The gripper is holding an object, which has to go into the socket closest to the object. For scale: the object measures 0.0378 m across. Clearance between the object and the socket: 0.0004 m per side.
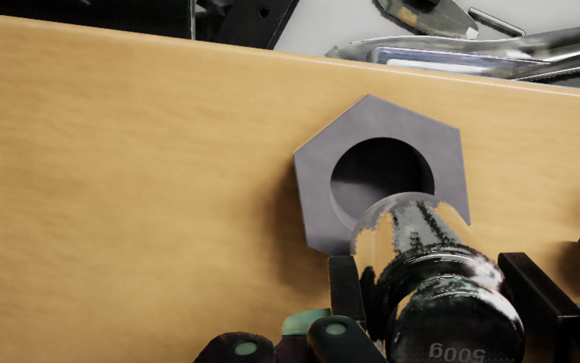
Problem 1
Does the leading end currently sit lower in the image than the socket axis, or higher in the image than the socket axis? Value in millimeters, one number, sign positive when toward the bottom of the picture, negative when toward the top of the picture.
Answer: 13.7

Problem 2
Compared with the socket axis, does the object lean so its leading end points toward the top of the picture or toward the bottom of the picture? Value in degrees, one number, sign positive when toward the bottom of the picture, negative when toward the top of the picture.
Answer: -9

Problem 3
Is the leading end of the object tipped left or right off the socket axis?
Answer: Left

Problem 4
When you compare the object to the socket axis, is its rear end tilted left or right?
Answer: Right
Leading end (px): [408, 246]
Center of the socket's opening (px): [381, 189]
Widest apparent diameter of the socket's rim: 105 px
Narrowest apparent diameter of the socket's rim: 103 px
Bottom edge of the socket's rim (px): [380, 240]
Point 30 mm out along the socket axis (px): [389, 203]
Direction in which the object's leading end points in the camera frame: [0.01, -0.29, 0.96]

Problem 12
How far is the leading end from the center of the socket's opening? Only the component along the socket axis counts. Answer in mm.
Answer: Hard to tell when looking along the axis: probably 25 to 48 mm. A side view would settle it.
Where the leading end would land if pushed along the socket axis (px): [397, 226]
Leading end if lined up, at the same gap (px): [389, 204]
